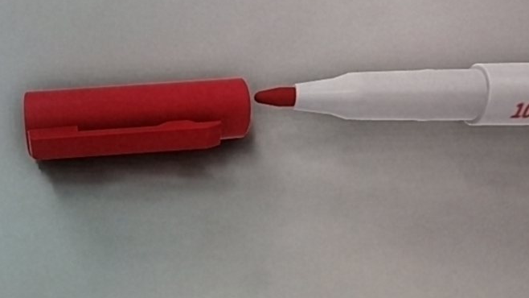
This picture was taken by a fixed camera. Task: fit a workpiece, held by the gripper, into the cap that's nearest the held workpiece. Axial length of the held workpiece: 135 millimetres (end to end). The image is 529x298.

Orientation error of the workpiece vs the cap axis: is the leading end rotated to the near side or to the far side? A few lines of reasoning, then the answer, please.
Leading end at (254, 97)
30 mm back along its center line: (439, 94)
If it were straight, that would be at (429, 82)
The difference has a component of 11.7 px to the near side
At about 3.51 px/mm, that's 11.7 / 3.51 = 3.3 mm
Its back end leans asin(3.3 / 30) = 6° that way, so its leading end points to the far side
Answer: far side

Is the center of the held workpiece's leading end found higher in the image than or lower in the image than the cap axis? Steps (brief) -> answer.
Leading end at (254, 97), cap at (242, 107)
Gap along the axis ≈ 0.9 mm
Pushed straight in, it lands at (249, 97)
Its miss has a component of 9.1 px toward the top of the picture
Scale that way ≈ 5.61 px/mm
Offset = 9.1 / 5.61 = 1.6 mm
Answer: higher

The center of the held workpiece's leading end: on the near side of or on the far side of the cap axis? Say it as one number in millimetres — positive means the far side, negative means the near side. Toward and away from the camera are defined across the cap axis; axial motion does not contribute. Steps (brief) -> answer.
Leading end at (254, 97), cap at (242, 107)
Gap along the axis ≈ 0.9 mm
Pushed straight in, it lands at (249, 97)
Its miss has a component of 7.2 px to the near side
Scale that way ≈ 1.64 px/mm
Offset = 7.2 / 1.64 = 4.4 mm
Answer: -4.4
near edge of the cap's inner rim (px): (249, 106)
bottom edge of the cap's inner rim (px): (243, 133)
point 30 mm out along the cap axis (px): (409, 93)
